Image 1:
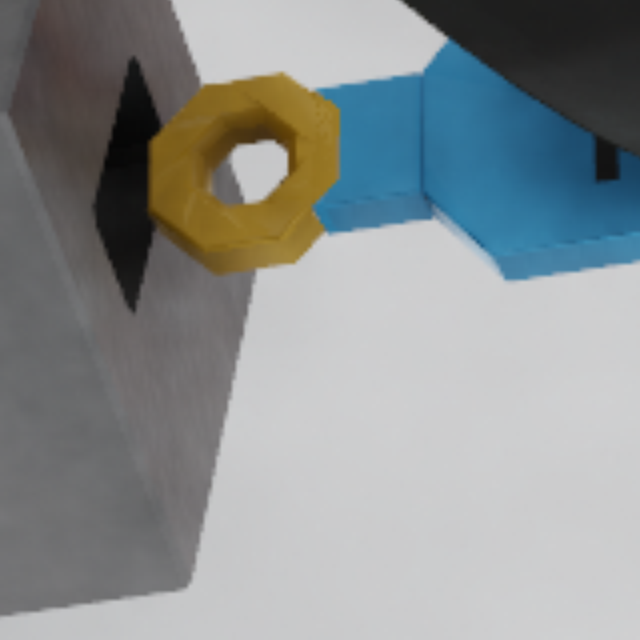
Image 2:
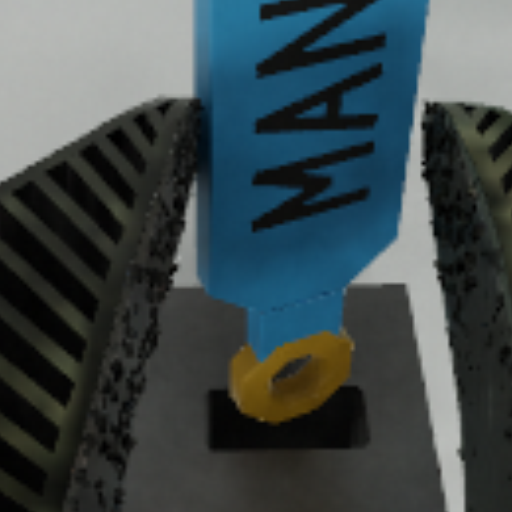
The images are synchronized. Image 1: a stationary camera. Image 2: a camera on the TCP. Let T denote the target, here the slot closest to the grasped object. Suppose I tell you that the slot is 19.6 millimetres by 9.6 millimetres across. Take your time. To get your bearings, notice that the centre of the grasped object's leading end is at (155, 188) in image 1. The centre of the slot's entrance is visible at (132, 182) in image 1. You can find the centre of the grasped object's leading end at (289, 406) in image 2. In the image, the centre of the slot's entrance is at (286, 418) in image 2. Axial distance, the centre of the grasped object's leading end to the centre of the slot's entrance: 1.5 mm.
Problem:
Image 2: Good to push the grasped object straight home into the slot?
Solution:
Not yet. Roll the grasped object 22 degrees clockwise, as seen from its tail end. Then slide it straight in.

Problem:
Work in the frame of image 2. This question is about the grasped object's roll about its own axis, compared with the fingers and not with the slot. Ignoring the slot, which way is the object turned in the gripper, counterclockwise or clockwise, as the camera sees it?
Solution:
It's turned counterclockwise in the gripper.

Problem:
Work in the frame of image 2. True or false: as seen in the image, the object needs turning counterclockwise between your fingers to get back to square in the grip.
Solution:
False

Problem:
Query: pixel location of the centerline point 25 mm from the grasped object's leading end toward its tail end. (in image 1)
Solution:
(497, 133)

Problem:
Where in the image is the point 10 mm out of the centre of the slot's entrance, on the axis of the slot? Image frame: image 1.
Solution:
(268, 160)

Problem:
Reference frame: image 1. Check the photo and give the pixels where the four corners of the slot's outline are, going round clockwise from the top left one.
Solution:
(132, 47), (172, 153), (133, 320), (91, 213)

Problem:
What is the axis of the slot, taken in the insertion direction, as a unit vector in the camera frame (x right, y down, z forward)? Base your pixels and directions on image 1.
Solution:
[-0.96, 0.16, 0.22]

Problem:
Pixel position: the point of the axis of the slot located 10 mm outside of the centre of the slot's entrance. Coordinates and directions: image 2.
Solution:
(289, 364)

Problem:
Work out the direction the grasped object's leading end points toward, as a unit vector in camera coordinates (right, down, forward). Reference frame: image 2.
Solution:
[-0.06, 0.78, 0.63]

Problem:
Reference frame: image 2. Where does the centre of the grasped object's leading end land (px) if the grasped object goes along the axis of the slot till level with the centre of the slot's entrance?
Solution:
(288, 414)

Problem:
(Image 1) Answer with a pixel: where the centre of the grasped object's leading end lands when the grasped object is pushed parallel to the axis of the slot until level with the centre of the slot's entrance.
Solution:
(134, 191)
